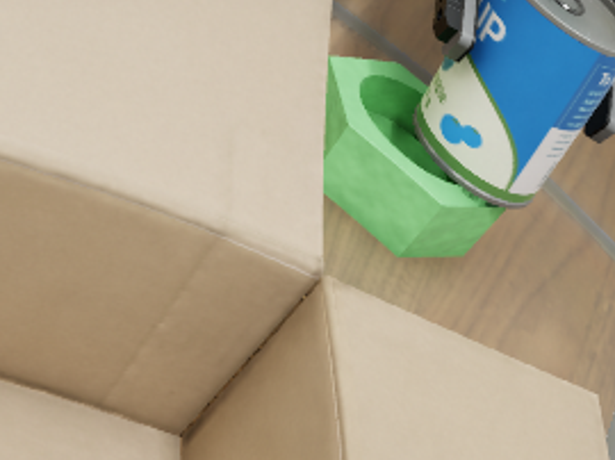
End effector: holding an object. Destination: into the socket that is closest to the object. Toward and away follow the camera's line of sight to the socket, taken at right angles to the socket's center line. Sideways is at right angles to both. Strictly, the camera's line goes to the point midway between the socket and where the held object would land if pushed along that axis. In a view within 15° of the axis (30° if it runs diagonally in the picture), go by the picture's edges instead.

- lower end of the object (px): (474, 153)
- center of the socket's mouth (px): (420, 128)
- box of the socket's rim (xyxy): [359, 75, 479, 185]
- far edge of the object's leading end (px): (492, 128)
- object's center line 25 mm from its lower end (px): (497, 117)
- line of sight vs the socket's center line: 63°
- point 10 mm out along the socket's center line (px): (431, 114)
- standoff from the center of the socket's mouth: 4.5 mm
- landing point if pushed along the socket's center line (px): (469, 159)
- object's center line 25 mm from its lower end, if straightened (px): (502, 120)
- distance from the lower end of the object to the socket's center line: 27.6 mm
